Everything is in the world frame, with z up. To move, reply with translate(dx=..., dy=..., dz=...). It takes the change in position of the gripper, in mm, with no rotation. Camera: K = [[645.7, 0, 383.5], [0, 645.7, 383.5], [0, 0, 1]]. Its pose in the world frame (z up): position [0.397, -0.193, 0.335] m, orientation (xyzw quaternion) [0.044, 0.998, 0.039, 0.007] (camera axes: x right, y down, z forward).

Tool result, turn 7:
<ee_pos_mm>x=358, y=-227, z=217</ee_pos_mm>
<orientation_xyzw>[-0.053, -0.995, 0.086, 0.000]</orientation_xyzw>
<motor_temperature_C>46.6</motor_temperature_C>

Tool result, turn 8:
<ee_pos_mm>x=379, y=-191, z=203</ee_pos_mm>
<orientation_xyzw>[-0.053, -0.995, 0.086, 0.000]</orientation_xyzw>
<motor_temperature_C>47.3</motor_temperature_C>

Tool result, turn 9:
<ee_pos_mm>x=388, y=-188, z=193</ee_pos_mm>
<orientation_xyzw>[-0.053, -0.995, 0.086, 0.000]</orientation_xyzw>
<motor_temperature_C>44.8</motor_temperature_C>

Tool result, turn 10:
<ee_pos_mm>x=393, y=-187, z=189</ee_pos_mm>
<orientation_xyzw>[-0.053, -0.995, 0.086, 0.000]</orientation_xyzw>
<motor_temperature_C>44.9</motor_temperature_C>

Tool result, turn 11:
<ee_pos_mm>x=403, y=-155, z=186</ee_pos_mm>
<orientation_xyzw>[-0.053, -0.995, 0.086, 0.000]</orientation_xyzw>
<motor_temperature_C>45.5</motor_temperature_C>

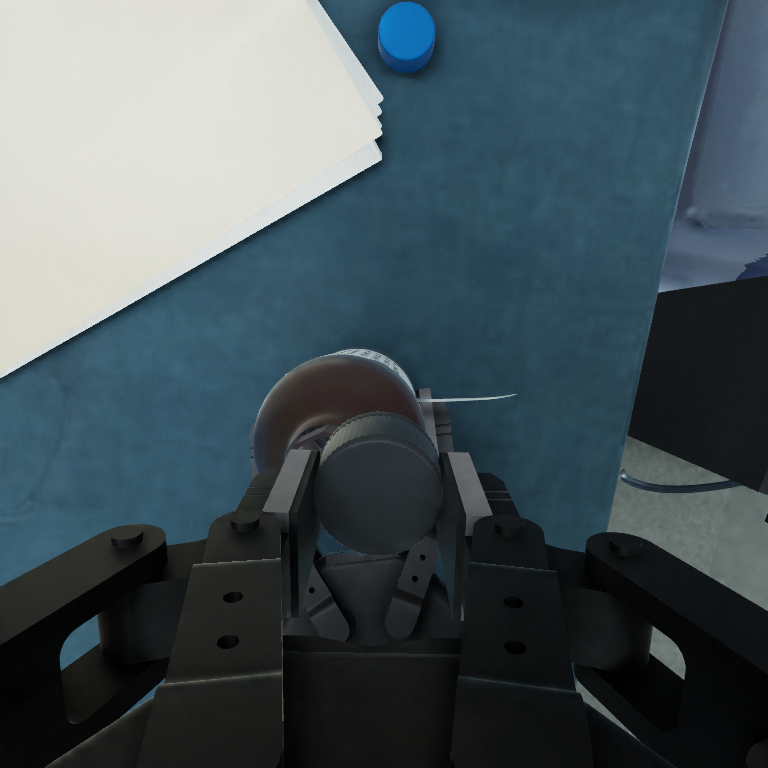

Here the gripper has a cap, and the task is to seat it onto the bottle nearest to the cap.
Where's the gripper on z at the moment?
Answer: 186

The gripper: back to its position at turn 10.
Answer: translate(dx=-10, dy=-32, dz=3)

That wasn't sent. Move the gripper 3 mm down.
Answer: translate(dx=0, dy=0, dz=-3)

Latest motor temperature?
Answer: 45.5 C

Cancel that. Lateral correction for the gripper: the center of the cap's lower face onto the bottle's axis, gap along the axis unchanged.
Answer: translate(dx=17, dy=6, dz=0)
